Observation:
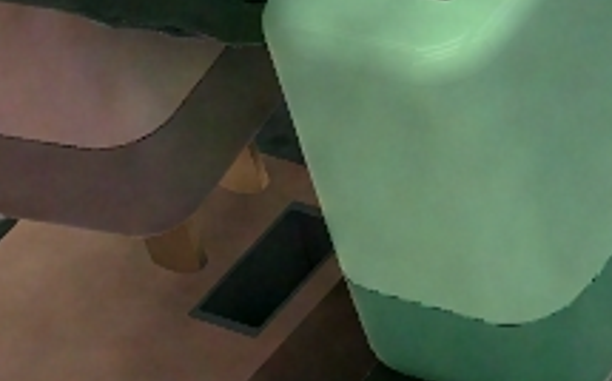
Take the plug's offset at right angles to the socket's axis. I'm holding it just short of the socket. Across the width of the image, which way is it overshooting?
To the left.
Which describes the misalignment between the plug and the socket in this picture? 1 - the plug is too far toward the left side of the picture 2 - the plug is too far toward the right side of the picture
1
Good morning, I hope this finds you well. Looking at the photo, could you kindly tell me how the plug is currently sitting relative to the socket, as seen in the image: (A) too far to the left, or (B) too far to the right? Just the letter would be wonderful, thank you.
A
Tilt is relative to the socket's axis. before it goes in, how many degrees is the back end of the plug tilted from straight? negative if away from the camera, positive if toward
-1.7°
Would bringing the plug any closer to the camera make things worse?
No
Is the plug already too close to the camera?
No
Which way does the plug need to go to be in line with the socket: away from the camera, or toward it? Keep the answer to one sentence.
It needs to go toward the camera.
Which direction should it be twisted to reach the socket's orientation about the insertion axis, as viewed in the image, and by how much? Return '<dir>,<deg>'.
clockwise,8.4
